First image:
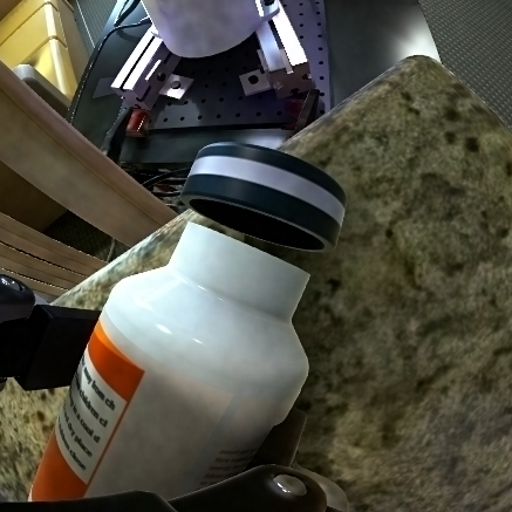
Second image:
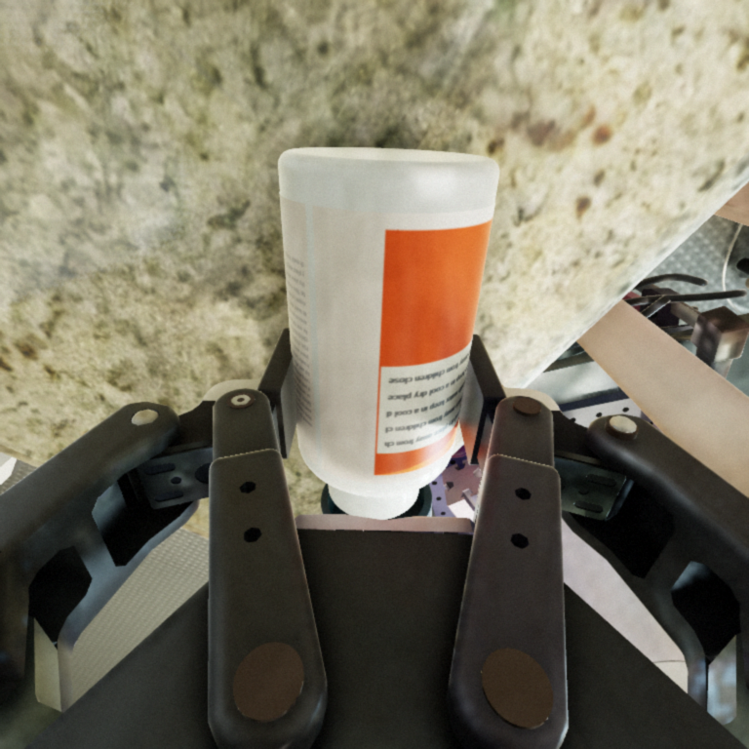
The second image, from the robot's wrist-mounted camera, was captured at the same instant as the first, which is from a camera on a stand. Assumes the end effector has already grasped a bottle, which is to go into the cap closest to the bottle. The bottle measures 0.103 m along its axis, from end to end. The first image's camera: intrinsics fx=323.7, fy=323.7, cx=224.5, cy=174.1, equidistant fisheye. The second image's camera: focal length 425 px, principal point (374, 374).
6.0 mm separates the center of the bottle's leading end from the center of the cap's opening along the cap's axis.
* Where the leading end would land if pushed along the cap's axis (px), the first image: (256, 226)

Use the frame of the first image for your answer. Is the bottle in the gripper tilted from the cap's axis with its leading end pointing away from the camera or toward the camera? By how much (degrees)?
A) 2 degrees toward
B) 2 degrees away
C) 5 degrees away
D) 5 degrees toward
A
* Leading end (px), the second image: (373, 484)
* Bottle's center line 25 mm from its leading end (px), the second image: (376, 426)

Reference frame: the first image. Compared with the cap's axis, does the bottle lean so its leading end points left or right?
Right
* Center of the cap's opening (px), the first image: (255, 227)
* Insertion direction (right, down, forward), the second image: [0.05, 0.86, 0.51]
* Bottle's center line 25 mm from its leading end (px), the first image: (204, 343)
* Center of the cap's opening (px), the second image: (376, 493)
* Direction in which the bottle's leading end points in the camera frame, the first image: [0.41, -0.88, 0.24]

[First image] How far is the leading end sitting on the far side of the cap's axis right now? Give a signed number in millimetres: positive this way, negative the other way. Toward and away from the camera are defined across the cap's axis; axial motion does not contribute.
-1.1

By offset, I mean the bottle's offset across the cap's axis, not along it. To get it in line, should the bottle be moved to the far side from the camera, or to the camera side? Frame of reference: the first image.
To the far side from the camera, 1.1 mm.
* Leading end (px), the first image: (248, 250)
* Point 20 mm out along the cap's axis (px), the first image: (228, 304)
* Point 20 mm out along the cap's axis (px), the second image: (372, 451)
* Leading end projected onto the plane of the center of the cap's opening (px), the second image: (374, 496)
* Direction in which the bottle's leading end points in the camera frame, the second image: [-0.04, 0.86, 0.51]
